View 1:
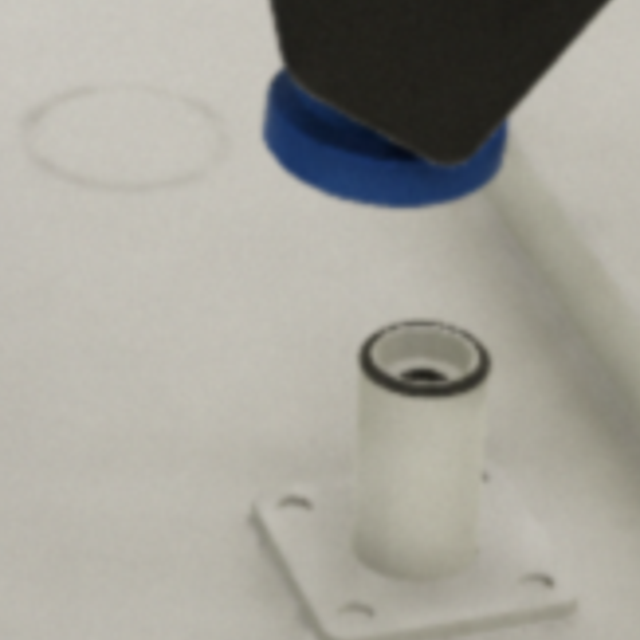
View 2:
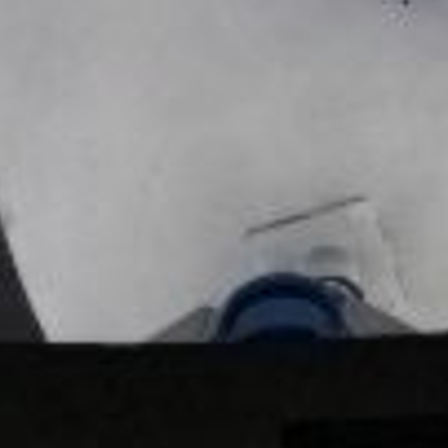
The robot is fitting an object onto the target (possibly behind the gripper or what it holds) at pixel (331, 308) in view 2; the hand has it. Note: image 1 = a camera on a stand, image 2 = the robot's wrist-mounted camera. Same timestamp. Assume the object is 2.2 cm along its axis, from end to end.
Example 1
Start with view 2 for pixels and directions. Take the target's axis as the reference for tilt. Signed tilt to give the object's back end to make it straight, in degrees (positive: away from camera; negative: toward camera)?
-3°
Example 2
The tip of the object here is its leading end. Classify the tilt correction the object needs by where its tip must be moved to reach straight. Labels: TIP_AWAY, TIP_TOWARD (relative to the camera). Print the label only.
TIP_AWAY
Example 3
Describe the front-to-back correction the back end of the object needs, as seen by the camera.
Leaning toward the camera
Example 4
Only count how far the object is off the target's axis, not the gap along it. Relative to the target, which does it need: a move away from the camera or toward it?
away
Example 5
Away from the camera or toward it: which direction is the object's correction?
Away from the camera.
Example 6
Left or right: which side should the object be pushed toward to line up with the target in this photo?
right
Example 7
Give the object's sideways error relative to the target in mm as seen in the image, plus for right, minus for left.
-5.8 mm
